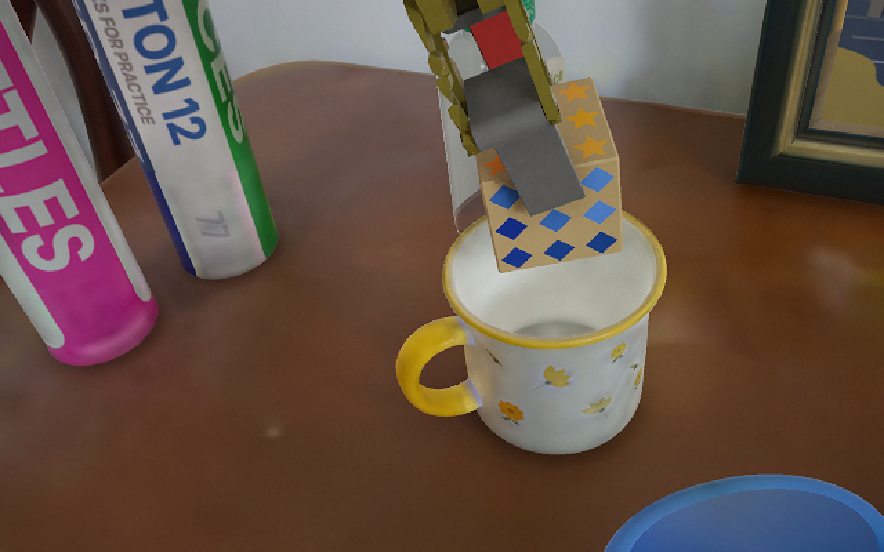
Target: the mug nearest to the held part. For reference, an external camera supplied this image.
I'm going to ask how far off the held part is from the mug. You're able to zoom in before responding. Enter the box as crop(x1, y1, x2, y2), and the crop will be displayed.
crop(380, 40, 740, 400)
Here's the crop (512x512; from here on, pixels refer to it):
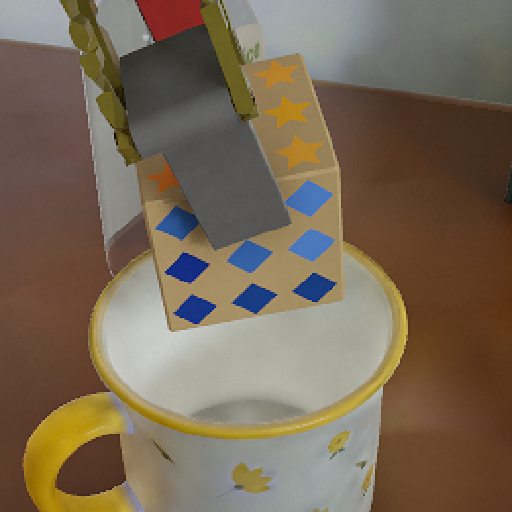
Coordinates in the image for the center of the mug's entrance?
(245, 316)
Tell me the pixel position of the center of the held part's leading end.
(242, 256)
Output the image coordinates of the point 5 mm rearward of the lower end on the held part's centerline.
(241, 245)
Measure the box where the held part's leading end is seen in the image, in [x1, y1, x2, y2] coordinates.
[150, 184, 346, 334]
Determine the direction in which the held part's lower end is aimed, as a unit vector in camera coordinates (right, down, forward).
[0.19, 0.65, 0.74]
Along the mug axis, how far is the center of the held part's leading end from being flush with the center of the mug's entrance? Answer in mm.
13.9 mm
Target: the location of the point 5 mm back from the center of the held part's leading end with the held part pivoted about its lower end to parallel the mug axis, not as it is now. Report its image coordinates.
(242, 244)
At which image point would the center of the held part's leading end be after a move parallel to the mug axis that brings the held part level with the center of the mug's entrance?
(243, 288)
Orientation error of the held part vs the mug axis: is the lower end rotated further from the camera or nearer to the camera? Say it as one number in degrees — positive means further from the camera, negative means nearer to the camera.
+7.0
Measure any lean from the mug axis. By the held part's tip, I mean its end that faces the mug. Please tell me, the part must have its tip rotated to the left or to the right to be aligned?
To the left.
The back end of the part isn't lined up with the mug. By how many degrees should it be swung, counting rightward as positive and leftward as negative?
+4.0°
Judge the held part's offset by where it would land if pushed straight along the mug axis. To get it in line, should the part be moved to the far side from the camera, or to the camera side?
To the camera side, 14.1 mm.
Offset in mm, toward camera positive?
-14.1 mm
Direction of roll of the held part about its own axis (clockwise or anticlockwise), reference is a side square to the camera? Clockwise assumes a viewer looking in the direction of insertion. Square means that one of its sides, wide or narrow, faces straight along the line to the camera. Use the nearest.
Anticlockwise
